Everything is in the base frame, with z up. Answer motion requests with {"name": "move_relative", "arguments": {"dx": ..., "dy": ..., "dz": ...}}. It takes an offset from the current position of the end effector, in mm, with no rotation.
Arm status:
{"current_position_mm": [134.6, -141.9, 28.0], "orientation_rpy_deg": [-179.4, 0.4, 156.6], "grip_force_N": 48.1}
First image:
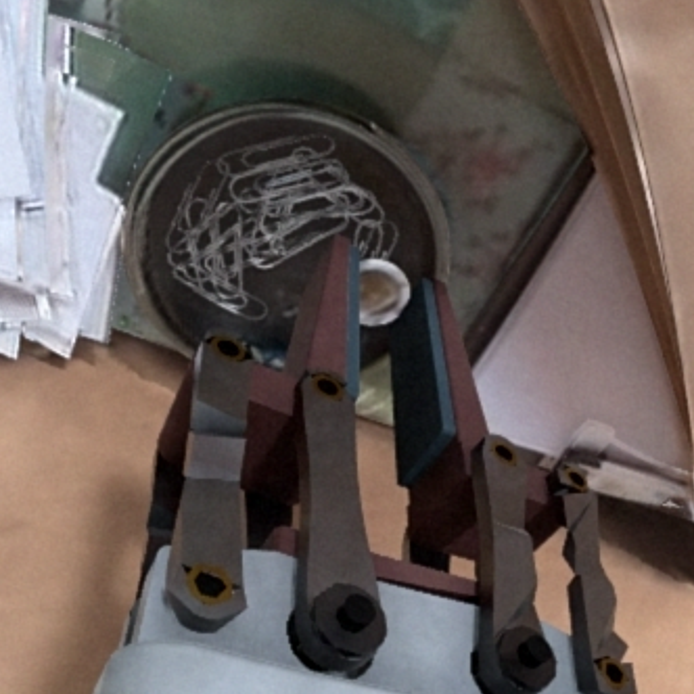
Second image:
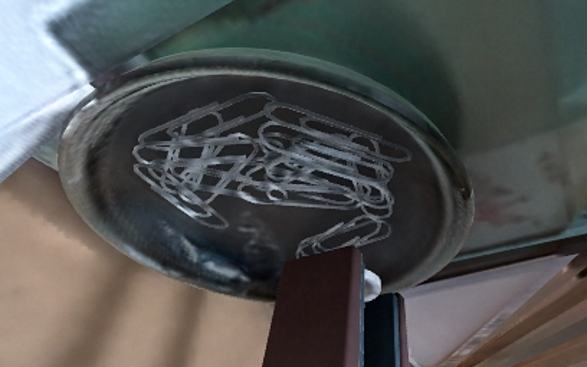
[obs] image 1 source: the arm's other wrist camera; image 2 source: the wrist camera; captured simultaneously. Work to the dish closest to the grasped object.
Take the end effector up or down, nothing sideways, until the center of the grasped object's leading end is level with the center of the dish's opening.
{"name": "move_relative", "arguments": {"dx": 0.0, "dy": 0.0, "dz": -3.2}}
